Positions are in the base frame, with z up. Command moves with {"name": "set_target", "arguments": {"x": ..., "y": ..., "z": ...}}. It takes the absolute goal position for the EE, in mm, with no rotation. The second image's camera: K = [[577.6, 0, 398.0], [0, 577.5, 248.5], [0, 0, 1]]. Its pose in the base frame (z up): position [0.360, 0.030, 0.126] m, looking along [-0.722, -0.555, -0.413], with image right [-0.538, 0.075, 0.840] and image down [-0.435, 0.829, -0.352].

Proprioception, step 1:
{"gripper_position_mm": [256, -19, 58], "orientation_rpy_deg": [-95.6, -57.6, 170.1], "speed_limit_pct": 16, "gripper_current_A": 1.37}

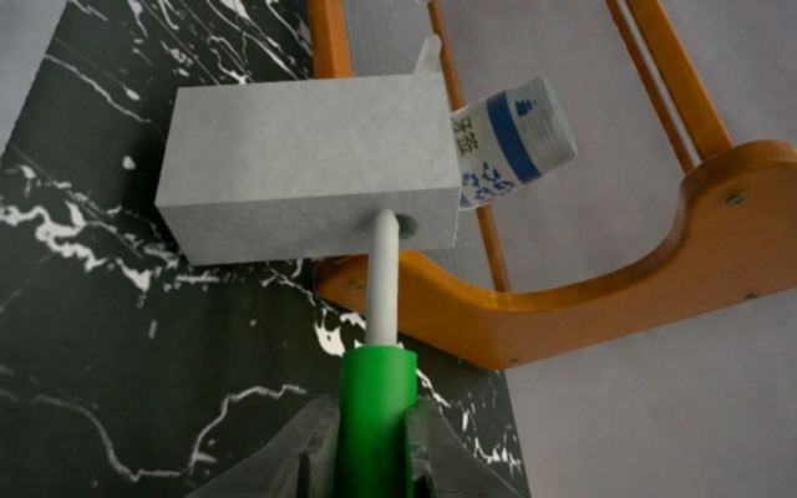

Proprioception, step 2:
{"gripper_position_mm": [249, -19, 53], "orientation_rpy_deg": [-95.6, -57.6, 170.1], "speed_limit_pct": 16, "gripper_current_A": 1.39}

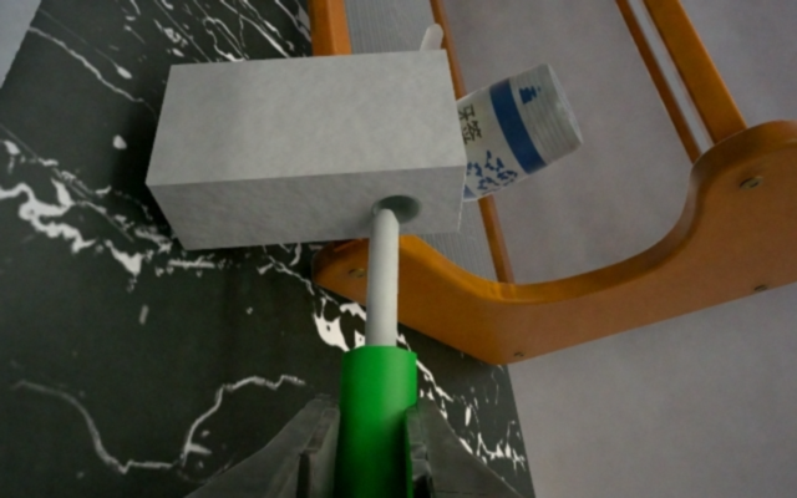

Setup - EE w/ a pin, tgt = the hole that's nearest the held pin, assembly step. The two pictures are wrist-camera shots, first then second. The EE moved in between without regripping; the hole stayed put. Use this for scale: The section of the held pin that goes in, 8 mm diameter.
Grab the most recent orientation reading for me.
[-95.6, -57.6, 170.1]

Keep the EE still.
{"name": "set_target", "arguments": {"x": 249, "y": -19, "z": 53}}

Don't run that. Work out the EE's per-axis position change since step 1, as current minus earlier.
[-7, 0, -5]
